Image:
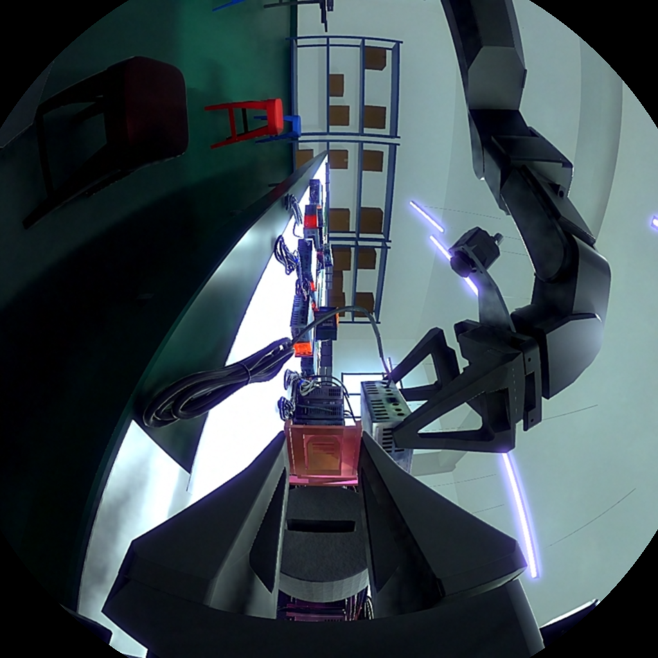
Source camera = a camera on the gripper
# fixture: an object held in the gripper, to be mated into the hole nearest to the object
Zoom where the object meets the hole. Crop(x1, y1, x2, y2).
crop(210, 340, 420, 550)
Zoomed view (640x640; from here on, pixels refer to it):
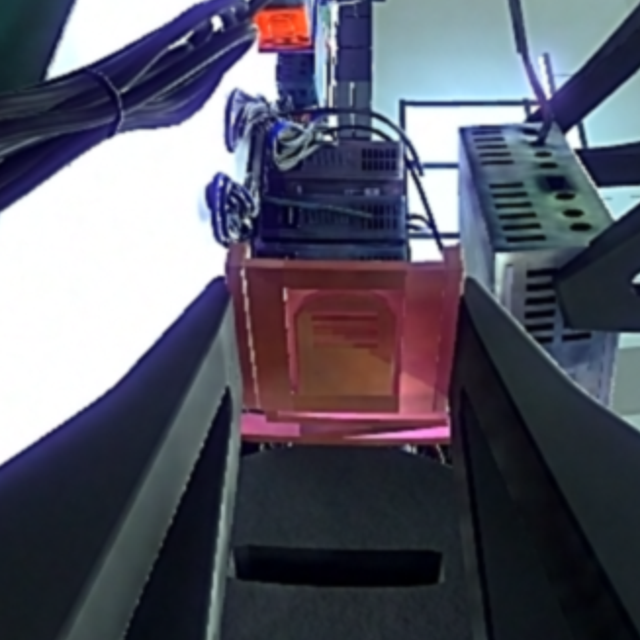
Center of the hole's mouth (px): [335, 567]
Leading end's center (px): [346, 434]
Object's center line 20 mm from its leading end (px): [345, 346]
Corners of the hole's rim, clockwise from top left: [232, 543], [441, 548], [445, 586], [225, 580]
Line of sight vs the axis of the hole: 38 degrees
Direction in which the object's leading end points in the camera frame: [0.00, 0.94, 0.34]
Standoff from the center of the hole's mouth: 33 mm
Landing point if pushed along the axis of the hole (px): [347, 568]

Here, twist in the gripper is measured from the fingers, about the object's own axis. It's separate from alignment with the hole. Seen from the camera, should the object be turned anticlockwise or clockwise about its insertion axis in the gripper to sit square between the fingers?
Anticlockwise

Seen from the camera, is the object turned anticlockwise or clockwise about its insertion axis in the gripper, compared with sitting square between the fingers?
Clockwise

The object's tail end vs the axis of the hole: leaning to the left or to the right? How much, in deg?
0 degrees

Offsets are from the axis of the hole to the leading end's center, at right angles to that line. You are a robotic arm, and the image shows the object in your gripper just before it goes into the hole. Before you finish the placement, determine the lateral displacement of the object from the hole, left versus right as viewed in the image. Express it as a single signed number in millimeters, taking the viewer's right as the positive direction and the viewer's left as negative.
+2 mm

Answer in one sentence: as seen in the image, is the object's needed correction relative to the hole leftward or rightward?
Its needed correction is leftward.

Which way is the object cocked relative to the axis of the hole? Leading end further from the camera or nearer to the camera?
Further

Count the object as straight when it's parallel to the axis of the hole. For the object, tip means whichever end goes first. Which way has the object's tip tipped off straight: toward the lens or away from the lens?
Away from the lens, by 11°.
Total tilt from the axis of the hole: 11 degrees
